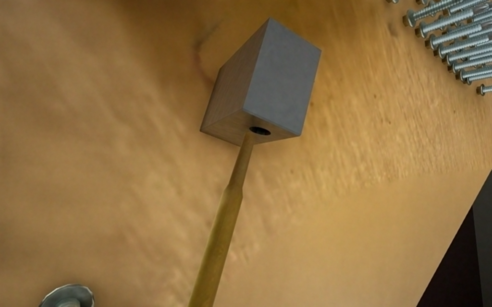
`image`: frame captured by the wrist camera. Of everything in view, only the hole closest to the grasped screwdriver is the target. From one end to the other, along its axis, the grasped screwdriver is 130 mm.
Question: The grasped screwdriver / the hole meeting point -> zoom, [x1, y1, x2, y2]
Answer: [180, 100, 300, 220]
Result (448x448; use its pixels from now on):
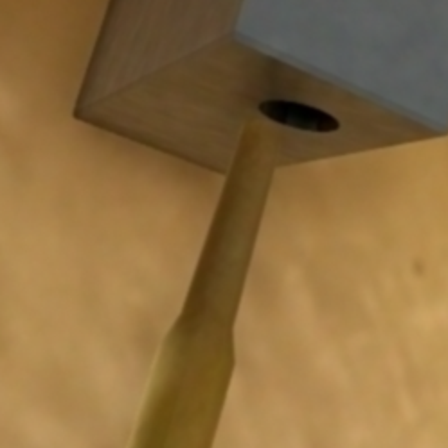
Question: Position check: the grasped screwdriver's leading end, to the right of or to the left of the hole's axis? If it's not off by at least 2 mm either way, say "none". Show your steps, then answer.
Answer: Leading end at x=263, y=128, hole at x=298, y=116
Gap along the axis ≈ 1.8 mm
Pushed straight in, it lands at x=269, y=108
Its miss has a component of 30.6 px left
Scale that way ≈ 11.95 px/mm
Offset = 30.6 / 11.95 = 2.6 mm
So: left
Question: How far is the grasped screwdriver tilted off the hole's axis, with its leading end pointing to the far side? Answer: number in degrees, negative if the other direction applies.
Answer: 5
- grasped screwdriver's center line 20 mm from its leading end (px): x=195, y=359
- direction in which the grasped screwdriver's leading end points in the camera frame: [0.27, -0.92, 0.27]
